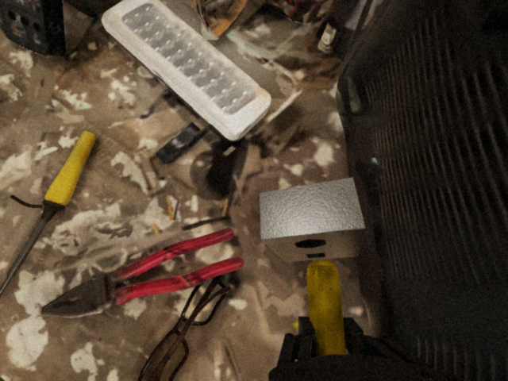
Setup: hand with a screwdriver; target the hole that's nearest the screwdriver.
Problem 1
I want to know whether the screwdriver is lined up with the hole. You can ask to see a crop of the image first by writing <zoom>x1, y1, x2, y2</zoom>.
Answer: <zoom>220, 201, 400, 381</zoom>
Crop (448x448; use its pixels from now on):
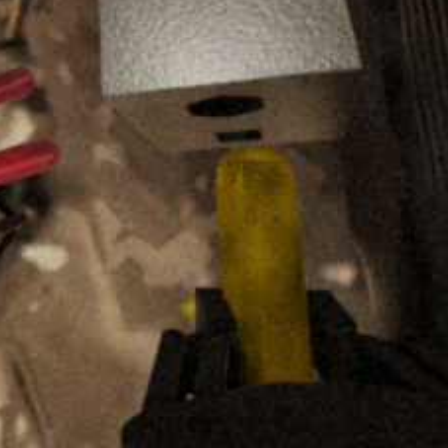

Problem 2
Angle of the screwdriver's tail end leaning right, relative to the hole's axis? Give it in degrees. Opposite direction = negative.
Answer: -5

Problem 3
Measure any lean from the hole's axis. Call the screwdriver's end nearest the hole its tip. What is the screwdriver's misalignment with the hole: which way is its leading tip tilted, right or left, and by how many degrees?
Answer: Right, 5 degrees

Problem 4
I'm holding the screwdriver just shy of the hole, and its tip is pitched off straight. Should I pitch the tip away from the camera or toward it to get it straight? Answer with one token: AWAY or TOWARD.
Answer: AWAY

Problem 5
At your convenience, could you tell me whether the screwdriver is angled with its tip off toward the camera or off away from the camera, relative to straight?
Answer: Toward

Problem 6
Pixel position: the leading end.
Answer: (253, 147)

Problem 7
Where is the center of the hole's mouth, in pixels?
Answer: (224, 107)

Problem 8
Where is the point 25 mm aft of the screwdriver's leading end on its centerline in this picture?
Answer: (258, 232)

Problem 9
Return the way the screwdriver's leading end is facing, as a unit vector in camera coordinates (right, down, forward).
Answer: [0.02, -0.95, 0.30]

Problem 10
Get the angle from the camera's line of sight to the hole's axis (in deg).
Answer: 75

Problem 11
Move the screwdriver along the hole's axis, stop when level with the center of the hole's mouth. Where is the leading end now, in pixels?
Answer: (247, 105)

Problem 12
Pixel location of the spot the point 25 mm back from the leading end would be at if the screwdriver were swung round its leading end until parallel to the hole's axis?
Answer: (266, 232)

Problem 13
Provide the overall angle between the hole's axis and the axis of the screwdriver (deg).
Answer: 11
